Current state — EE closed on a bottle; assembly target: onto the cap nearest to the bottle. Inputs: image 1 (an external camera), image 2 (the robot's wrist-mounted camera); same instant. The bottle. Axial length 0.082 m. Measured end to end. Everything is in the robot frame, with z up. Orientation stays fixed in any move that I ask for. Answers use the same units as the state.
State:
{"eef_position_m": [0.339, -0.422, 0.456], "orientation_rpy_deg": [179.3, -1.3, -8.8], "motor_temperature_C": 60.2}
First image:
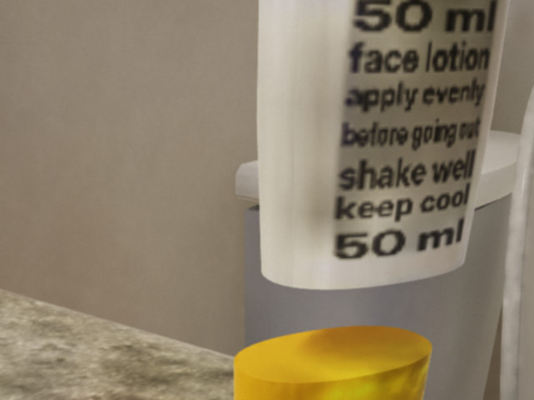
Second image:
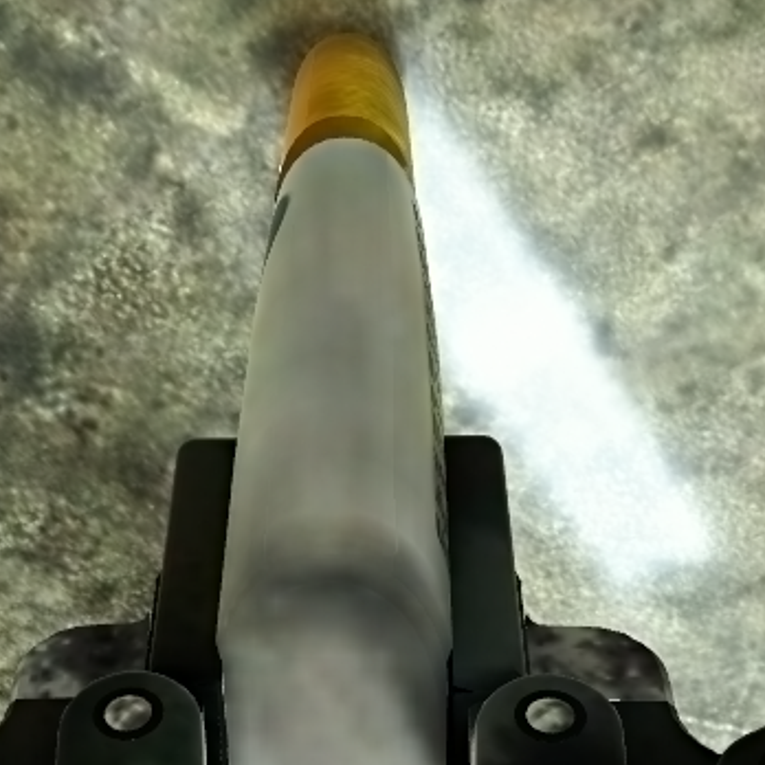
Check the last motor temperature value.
60.2 C
